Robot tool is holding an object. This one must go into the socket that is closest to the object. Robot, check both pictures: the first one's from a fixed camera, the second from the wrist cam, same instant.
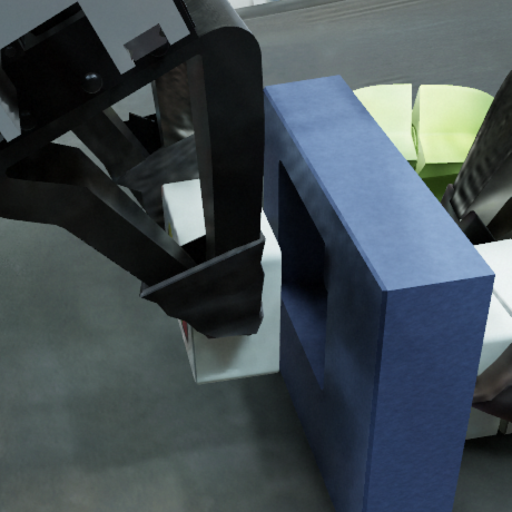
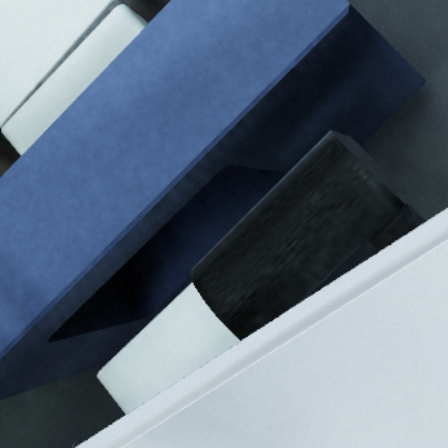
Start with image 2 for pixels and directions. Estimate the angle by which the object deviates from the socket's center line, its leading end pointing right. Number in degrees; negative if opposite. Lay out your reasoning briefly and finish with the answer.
Leading end at (212, 292)
10 mm back along its center line: (249, 336)
If it were straight, that would be at (249, 336)
The difference has a component of 0.6 px left
At about 5.87 px/mm, that's 0.6 / 5.87 = 0.1 mm
Its rear end leans asin(0.1 / 10) = 1° that way, so its leading end points right
=> 1
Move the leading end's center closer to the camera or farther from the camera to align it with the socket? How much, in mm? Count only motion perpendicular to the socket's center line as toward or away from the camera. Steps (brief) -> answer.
Image 2: leading end at (212, 292), socket at (181, 251)
Image 1: leading end at (262, 270), socket at (300, 273)
Let g be the gap along the axis, d the offset away from image 2's camera, and s the offset to the right in image 2
s ≈ -0.5 mm
In image 2 it looks 9.0 mm out along the axis: 0.98 g + 0.22 d = 9.0
In image 1 it looks -2.1 mm across the axis (down is positive): 0.57 d + 0.82 s = -2.1
Solving: g = 9.8 mm, d = -3.0 mm
=> farther, 3.0 mm
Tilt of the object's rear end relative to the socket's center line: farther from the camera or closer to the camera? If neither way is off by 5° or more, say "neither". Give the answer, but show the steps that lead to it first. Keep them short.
Leading end at (212, 292)
10 mm back along its center line: (249, 336)
If it were straight, that would be at (249, 336)
The difference has a component of 0.1 px closer to the camera
At about 0.65 px/mm, that's 0.1 / 0.65 = 0.2 mm
Its rear end leans asin(0.2 / 10) = 1° that way, so its leading end points farther from the camera
=> neither
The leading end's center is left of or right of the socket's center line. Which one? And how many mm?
left, 0.5 mm
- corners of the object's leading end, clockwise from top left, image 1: (244, 168), (282, 249), (279, 376), (245, 288)
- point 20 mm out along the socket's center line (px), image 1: (221, 285)
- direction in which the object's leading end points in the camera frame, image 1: [0.99, -0.14, 0.00]
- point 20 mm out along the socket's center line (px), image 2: (253, 336)
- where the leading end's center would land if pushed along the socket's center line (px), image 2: (176, 250)
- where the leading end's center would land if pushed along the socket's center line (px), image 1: (301, 264)
